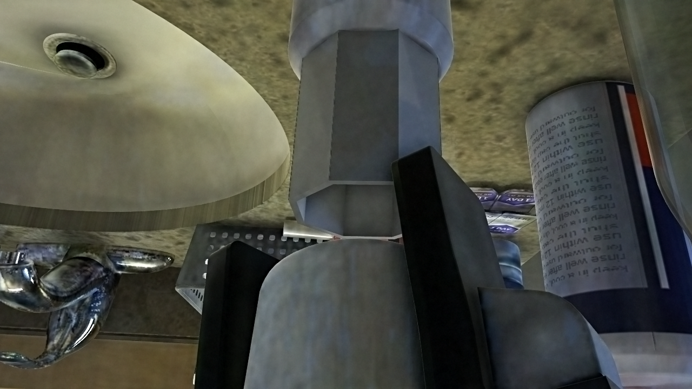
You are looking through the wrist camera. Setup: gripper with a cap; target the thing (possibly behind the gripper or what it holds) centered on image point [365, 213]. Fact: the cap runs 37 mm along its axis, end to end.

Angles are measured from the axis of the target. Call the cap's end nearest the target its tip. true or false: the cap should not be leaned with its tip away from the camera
true
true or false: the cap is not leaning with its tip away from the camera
false
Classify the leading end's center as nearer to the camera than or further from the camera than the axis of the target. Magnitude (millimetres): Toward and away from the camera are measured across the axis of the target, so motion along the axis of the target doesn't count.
further, 0.2 mm
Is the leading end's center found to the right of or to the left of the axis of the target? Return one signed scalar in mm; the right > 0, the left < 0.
-0.5
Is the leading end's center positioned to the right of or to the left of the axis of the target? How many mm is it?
left, 0.5 mm
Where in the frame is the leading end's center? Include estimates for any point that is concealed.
[360, 295]
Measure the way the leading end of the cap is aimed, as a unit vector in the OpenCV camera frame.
[0.05, -0.70, 0.71]
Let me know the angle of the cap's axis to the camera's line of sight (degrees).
55.7 degrees
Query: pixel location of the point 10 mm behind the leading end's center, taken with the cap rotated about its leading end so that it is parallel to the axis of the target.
[358, 353]
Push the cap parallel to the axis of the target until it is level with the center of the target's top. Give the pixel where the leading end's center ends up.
[363, 213]
